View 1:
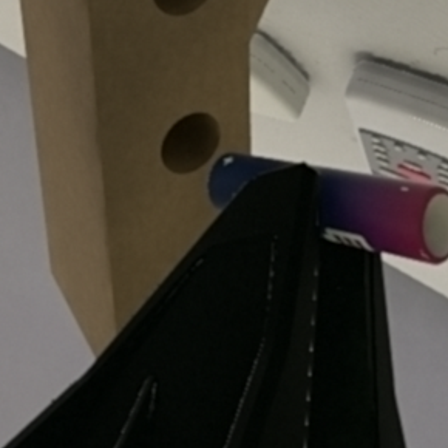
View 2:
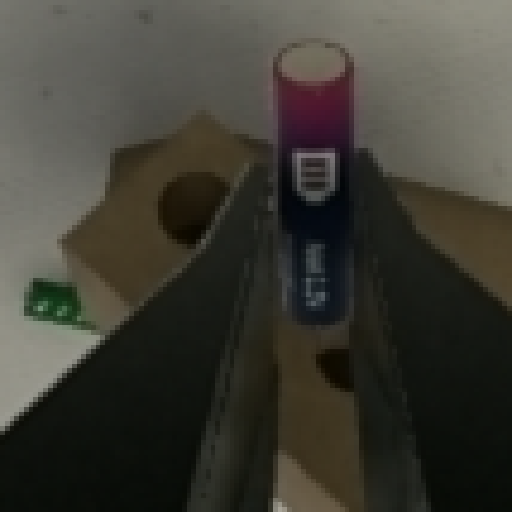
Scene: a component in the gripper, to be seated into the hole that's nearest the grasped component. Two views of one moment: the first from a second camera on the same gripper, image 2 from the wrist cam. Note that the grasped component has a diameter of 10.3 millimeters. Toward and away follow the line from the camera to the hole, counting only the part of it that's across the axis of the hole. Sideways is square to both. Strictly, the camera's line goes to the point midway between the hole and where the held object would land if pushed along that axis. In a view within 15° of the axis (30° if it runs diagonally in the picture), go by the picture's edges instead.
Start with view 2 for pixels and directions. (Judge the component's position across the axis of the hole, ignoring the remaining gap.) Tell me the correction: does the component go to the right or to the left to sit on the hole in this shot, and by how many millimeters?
To the right, 7.6 millimeters
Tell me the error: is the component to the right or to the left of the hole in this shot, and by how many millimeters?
To the left, 7.6 millimeters
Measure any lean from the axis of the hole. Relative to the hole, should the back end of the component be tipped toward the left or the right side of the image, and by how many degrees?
Toward the right side, 14 degrees
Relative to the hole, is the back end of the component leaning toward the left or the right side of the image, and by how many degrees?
Toward the left side, 14 degrees
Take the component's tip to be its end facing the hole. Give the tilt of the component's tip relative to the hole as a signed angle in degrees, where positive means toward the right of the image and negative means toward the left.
+14°
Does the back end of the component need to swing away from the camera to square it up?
No
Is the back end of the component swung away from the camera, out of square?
Yes
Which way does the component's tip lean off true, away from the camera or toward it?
Toward
